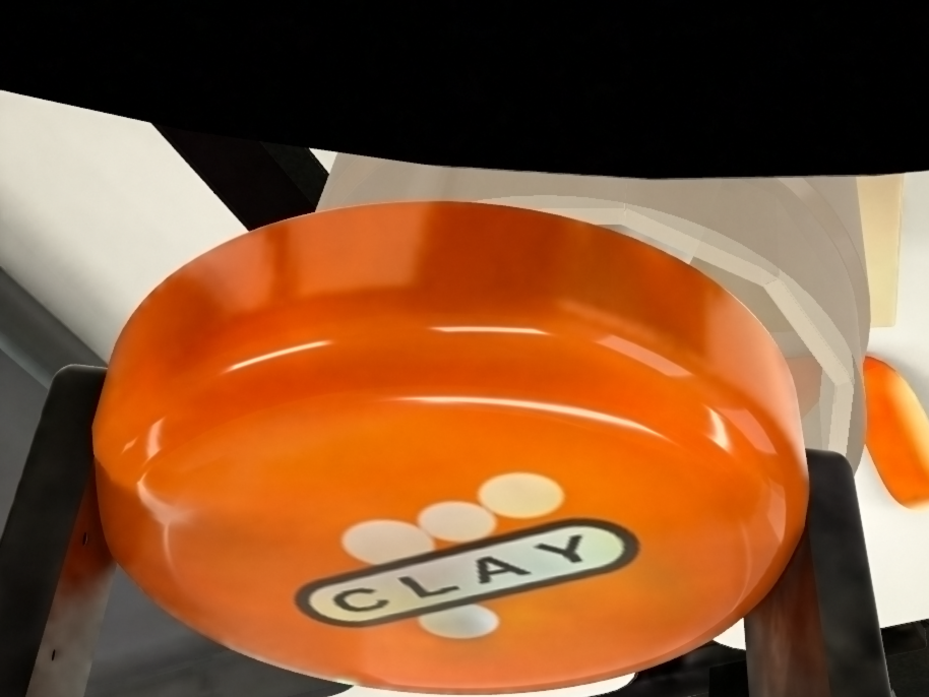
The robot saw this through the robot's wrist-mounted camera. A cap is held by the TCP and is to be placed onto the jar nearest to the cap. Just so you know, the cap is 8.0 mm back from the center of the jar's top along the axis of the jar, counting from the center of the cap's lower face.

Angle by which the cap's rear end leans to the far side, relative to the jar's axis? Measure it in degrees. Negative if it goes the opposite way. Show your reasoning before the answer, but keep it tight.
If it were straight, the cap would be seen about 49° from end-on
It's seen about 55° from end-on
Its rear end leans 55 - 49 = 6° to the far side, so its leading end points to the near side
Final answer: 6
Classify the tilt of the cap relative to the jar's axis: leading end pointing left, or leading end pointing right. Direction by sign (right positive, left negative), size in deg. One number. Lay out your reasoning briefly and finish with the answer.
Leading end at [455, 439]
10 mm back along its center line: [451, 519]
If it were straight, that would be at [440, 511]
The difference has a component of 11.4 px right
At about 9.78 px/mm, that's 11.4 / 9.78 = 1.2 mm
Its rear end leans asin(1.2 / 10) = 7° that way, so its leading end points left
Final answer: -7
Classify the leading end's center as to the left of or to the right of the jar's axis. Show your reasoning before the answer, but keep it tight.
Leading end at [455, 439], jar at [563, 431]
Gap along the axis ≈ 8.0 mm
Pushed straight on, it lands at [466, 386]
Its miss has a component of 103.2 px left
Scale that way ≈ 8.83 px/mm
Offset = 103.2 / 8.83 = 11.7 mm
Final answer: left
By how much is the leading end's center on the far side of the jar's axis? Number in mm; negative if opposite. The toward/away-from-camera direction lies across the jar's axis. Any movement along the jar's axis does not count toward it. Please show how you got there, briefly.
Leading end at [455, 439], jar at [563, 431]
Gap along the axis ≈ 8.0 mm
Pushed straight on, it lands at [466, 386]
Its miss has a component of 28.5 px to the near side
Scale that way ≈ 5.99 px/mm
Offset = 28.5 / 5.99 = 4.8 mm
Final answer: -4.8
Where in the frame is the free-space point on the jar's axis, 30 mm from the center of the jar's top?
[535, 656]
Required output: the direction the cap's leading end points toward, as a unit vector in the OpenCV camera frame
[0.01, -0.80, 0.60]
